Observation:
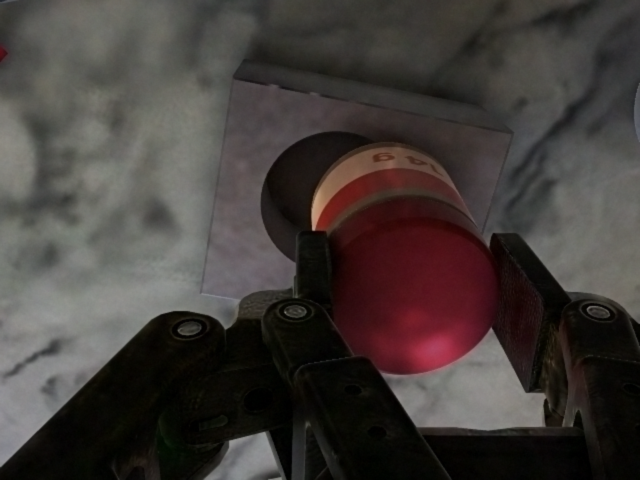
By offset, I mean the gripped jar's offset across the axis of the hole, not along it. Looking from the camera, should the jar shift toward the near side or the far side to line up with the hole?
Near side

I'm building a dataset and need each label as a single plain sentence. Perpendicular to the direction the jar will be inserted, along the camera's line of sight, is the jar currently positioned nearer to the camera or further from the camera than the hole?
It is positioned further from the camera.

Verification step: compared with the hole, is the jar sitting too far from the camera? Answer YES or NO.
YES

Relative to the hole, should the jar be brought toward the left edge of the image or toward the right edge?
It should be brought toward the left edge.

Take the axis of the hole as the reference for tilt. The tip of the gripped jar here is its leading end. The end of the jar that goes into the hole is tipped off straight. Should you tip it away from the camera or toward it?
away

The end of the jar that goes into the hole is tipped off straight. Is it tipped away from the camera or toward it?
toward

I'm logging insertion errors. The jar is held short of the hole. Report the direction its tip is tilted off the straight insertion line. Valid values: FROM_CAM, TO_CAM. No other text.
TO_CAM
